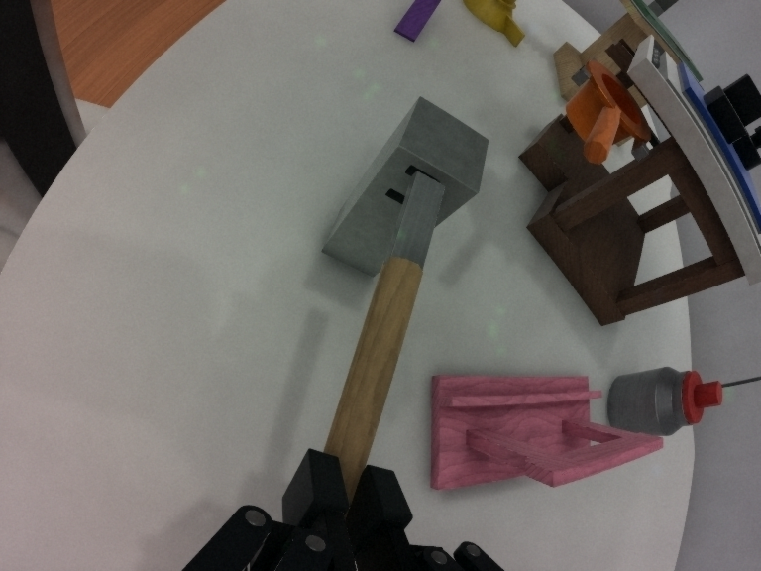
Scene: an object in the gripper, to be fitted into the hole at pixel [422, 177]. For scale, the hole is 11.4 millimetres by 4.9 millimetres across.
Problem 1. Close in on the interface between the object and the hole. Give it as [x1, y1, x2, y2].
[340, 100, 530, 290]
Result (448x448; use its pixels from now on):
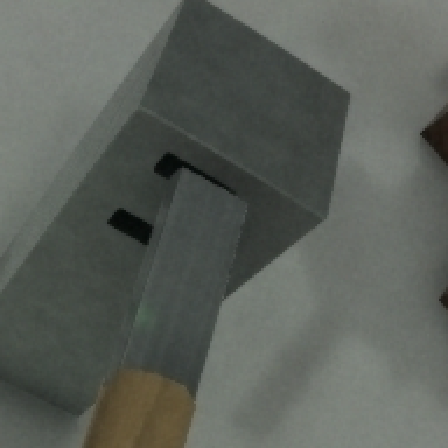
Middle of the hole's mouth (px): [194, 181]
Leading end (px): [209, 189]
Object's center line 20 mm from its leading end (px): [169, 326]
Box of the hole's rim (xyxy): [150, 150, 238, 210]
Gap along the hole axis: 7 mm
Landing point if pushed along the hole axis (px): [221, 152]
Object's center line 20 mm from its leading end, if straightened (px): [169, 314]

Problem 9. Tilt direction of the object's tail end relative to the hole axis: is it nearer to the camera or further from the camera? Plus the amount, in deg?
8° further

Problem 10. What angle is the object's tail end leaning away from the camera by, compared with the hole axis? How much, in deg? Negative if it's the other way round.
8

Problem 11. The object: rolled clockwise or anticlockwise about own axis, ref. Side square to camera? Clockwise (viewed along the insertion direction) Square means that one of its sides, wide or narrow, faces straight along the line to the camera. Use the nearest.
Clockwise

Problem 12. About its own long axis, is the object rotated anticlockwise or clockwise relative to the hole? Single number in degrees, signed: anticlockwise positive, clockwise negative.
-3

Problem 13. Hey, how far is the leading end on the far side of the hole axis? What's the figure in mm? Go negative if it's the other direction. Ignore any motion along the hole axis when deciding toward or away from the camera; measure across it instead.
-7

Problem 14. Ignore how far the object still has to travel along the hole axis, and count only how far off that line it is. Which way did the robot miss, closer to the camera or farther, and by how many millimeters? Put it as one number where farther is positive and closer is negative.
-7 mm

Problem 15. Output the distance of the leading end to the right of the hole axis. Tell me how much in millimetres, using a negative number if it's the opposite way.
2

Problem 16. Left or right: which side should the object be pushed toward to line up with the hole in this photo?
left
